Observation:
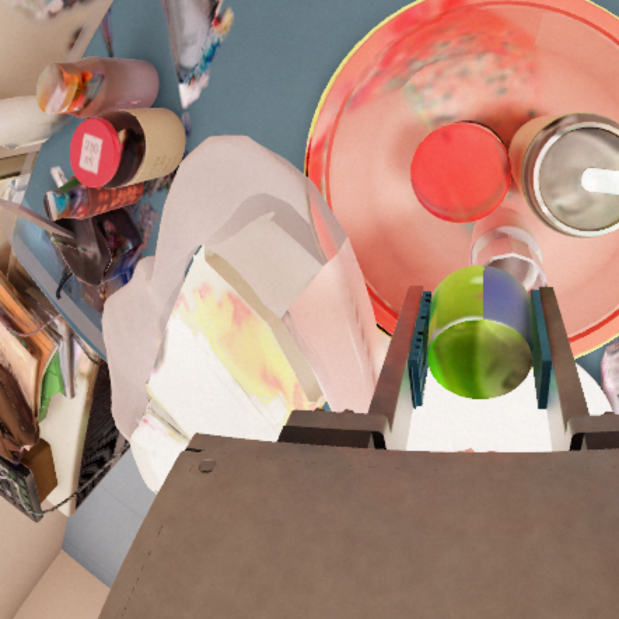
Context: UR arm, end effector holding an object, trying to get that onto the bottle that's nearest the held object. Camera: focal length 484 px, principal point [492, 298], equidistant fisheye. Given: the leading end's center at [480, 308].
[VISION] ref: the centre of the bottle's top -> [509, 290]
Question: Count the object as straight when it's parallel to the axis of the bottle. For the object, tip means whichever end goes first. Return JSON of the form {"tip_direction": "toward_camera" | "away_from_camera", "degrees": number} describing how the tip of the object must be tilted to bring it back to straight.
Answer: {"tip_direction": "away_from_camera", "degrees": 12}

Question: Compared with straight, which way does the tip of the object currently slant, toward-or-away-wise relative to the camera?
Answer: Toward the camera

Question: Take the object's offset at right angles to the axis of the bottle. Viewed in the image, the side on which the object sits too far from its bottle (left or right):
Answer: Left

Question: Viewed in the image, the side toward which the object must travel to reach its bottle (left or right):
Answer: Right

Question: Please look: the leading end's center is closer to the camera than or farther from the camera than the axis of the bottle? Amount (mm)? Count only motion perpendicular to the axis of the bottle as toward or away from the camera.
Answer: 0.9 mm closer

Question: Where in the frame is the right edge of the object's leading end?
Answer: [531, 306]

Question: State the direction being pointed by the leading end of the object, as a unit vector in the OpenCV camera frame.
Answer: [-0.01, -0.53, 0.85]

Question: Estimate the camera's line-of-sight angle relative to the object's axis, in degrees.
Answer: 34

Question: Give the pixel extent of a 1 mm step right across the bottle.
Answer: 2.2

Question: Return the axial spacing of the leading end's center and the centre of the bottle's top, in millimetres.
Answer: 21.6

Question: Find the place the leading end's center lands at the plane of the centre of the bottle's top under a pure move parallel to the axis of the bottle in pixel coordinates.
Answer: [481, 290]

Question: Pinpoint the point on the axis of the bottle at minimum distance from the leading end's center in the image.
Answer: [512, 308]

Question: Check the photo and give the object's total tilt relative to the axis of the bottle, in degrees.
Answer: 12
